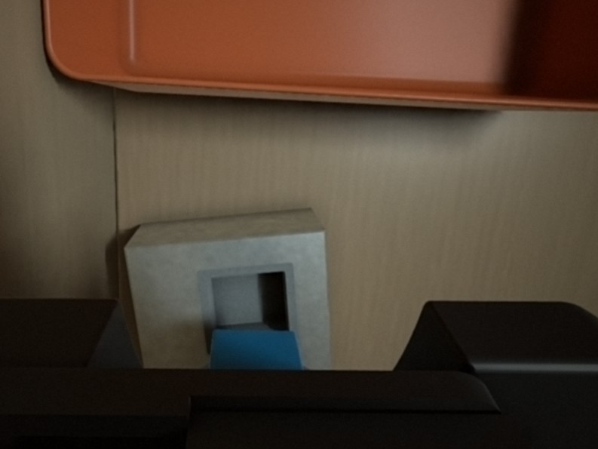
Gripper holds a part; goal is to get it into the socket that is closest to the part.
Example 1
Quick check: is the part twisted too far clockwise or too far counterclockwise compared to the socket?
clockwise
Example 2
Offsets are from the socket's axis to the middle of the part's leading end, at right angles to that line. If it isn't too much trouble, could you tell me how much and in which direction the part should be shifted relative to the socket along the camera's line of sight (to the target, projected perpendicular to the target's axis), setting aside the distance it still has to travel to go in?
9 mm toward the camera
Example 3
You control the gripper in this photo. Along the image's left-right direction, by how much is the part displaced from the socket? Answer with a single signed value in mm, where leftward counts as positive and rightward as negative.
-1 mm
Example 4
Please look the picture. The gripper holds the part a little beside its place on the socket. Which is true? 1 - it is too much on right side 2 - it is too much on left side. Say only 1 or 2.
1
